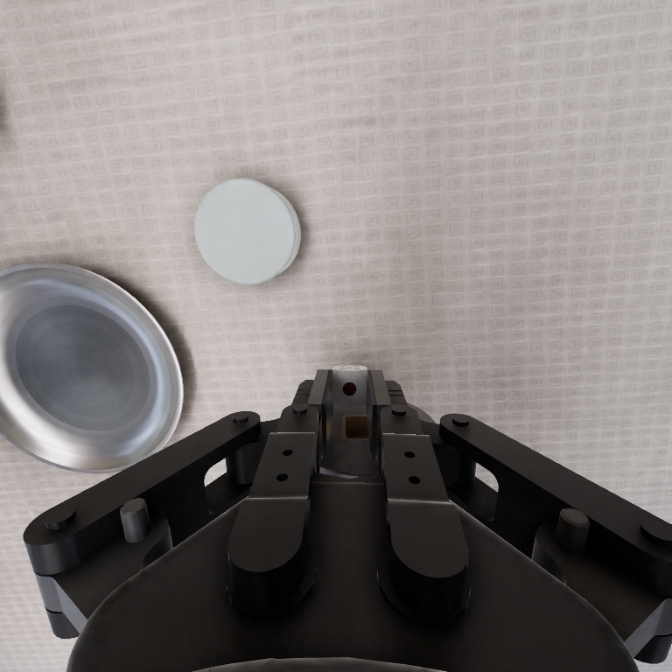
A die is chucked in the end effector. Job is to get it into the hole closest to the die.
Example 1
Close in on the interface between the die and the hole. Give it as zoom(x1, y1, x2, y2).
zoom(300, 330, 430, 460)
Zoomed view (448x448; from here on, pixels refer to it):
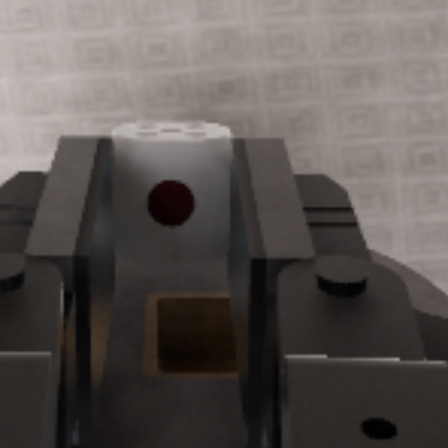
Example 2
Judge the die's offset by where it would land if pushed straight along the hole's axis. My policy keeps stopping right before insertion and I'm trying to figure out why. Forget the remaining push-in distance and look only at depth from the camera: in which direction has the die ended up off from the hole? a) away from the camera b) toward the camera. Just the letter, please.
a
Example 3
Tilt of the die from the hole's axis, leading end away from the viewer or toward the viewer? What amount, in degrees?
12° toward
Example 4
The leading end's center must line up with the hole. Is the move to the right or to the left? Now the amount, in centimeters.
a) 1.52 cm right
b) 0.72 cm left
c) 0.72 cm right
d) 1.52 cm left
c
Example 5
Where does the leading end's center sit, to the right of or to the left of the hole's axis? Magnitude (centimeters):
0.72 cm left
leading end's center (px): (171, 248)
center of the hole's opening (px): (226, 332)
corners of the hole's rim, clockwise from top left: (156, 297), (292, 298), (304, 372), (153, 371)
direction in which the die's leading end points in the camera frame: [0.01, 1.00, 0.08]
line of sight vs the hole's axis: 59°
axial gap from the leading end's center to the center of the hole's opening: 0.81 cm
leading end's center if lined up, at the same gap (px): (226, 278)
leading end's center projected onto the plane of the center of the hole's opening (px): (172, 301)
